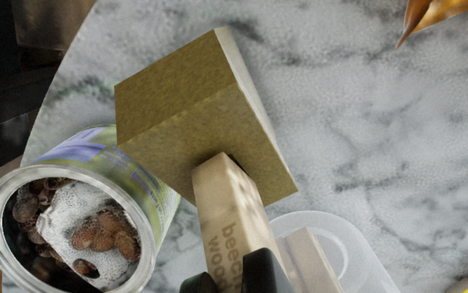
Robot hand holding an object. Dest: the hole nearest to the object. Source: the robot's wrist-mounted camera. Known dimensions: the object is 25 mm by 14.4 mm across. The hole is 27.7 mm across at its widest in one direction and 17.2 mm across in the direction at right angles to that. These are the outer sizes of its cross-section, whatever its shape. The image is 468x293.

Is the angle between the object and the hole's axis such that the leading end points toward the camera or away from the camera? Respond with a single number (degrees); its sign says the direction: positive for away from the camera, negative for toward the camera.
5
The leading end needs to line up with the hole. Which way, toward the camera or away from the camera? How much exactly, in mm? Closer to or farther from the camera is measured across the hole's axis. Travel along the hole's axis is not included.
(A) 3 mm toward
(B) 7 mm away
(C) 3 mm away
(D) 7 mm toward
B
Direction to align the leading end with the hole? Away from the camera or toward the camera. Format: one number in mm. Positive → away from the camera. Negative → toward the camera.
7
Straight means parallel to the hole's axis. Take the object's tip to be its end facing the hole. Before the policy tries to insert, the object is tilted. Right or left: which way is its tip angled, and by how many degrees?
Right, 2 degrees
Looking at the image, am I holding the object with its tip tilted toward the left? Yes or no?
No
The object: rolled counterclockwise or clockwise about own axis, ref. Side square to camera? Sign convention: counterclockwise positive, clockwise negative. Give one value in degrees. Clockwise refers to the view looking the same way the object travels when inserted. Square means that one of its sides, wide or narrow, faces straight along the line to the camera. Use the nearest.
23
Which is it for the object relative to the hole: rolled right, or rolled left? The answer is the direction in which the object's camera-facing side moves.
Left
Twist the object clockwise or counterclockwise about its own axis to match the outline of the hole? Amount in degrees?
6° clockwise
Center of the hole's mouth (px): (225, 179)
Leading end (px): (224, 176)
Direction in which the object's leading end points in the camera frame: [-0.22, -0.69, 0.69]
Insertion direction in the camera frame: [-0.27, -0.73, 0.63]
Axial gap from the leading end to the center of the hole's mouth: 3 mm
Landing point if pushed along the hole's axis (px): (222, 170)
